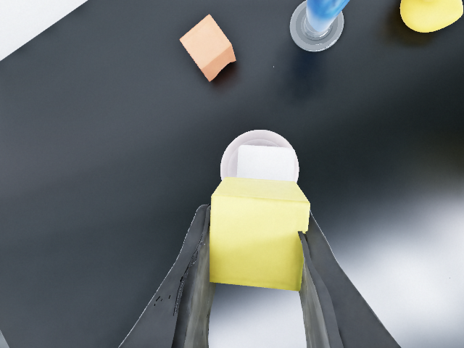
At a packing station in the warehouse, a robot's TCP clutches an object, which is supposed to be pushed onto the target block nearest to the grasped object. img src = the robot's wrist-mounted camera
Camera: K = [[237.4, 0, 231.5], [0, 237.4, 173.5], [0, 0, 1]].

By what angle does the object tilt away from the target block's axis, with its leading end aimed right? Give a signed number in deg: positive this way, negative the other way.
-1
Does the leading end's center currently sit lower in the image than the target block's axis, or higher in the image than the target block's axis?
Lower
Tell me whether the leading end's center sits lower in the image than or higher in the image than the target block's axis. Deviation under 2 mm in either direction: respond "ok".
Lower
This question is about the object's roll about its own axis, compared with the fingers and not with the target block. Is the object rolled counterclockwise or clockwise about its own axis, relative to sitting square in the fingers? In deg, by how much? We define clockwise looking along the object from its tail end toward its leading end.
7° clockwise
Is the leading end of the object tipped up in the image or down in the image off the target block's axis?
Up
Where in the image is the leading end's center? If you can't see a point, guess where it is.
[257, 212]
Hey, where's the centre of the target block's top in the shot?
[265, 174]
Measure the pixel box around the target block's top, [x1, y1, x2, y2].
[235, 145, 295, 203]
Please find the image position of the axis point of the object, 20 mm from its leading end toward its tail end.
[256, 229]
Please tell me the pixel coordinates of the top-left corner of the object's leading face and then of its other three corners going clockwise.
[224, 176], [295, 180], [289, 248], [222, 241]
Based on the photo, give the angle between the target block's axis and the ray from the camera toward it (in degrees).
4
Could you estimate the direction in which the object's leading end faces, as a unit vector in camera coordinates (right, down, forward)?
[0.11, -0.19, 0.98]
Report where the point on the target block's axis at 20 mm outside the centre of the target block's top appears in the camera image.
[265, 176]
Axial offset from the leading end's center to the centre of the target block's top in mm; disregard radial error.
Can't tell exactly from nearly end-on: roughly 17 to 32 mm. A side view would settle it.
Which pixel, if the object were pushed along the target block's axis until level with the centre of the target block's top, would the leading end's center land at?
[258, 203]
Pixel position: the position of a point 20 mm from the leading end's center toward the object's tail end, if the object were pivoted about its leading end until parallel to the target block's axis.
[256, 223]
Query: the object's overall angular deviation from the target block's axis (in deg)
7
